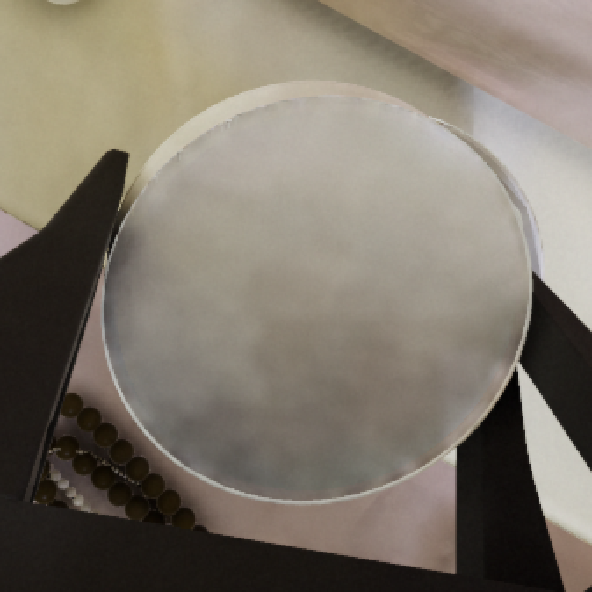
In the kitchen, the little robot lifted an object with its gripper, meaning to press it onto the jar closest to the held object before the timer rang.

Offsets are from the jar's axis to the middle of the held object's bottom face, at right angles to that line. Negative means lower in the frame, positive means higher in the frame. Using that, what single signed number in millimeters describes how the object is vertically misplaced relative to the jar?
+3 mm
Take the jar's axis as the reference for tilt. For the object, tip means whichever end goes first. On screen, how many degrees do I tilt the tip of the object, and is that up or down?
14°, down
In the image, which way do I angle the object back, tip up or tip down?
Tip down
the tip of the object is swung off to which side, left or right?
left
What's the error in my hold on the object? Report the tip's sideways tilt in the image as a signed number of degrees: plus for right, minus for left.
-6°
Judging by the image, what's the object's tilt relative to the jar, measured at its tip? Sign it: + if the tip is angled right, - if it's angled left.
-6°
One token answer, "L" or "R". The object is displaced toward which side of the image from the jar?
L
